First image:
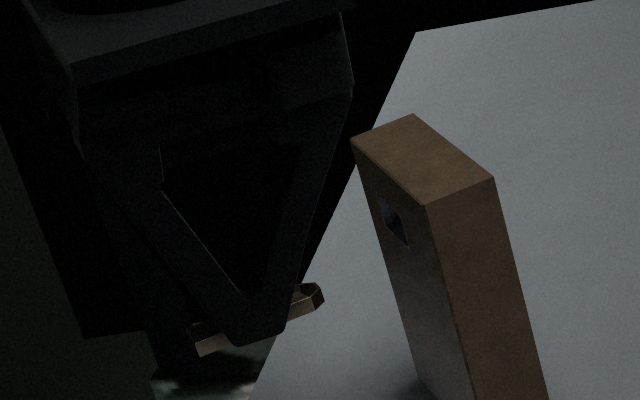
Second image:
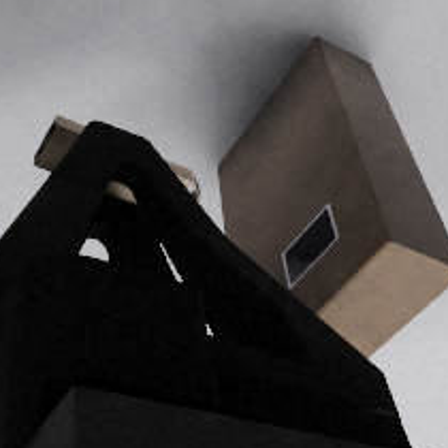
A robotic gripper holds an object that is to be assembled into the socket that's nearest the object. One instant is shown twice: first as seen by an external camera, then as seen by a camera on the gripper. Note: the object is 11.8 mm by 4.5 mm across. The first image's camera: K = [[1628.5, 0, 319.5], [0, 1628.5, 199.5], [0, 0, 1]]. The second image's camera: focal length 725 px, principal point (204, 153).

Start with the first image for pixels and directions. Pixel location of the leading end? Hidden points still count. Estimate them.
(320, 291)
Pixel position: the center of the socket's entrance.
(392, 220)
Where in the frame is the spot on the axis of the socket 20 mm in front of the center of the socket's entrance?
(327, 247)
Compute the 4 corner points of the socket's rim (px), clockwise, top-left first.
(376, 193), (399, 215), (408, 248), (385, 225)
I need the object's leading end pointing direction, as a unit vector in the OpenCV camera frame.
[0.92, -0.36, 0.18]
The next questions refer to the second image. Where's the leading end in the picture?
(195, 200)
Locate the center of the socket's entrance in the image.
(308, 246)
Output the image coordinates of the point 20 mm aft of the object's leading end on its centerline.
(118, 169)
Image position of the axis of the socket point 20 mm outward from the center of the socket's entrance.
(236, 218)
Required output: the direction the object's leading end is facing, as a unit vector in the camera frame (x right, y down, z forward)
[0.85, 0.37, 0.37]
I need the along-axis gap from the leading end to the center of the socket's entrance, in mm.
26.7
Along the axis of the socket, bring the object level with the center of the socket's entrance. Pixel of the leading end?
(288, 236)
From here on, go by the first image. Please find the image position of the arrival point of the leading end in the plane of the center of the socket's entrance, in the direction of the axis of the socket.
(408, 254)
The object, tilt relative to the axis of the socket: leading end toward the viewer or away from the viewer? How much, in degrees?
1° toward
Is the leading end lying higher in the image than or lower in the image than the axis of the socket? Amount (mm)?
10.4 mm lower
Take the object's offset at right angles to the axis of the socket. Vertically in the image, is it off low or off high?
Low
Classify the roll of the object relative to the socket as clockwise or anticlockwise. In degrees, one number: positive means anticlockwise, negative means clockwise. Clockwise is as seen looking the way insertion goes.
6
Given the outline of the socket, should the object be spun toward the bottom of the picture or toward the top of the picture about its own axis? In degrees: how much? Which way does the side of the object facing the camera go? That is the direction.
6° down
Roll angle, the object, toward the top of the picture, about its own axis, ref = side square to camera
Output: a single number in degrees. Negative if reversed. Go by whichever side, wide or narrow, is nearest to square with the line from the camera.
-23
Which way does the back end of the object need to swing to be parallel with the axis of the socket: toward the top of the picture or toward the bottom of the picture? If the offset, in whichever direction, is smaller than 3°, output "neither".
neither
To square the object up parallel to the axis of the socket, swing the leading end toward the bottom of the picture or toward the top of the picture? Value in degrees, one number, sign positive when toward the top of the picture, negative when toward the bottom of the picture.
1
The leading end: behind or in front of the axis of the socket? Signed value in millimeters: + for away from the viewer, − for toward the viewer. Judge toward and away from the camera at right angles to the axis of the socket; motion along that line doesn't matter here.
-1.3
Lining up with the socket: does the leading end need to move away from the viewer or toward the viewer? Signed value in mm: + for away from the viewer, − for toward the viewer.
1.3
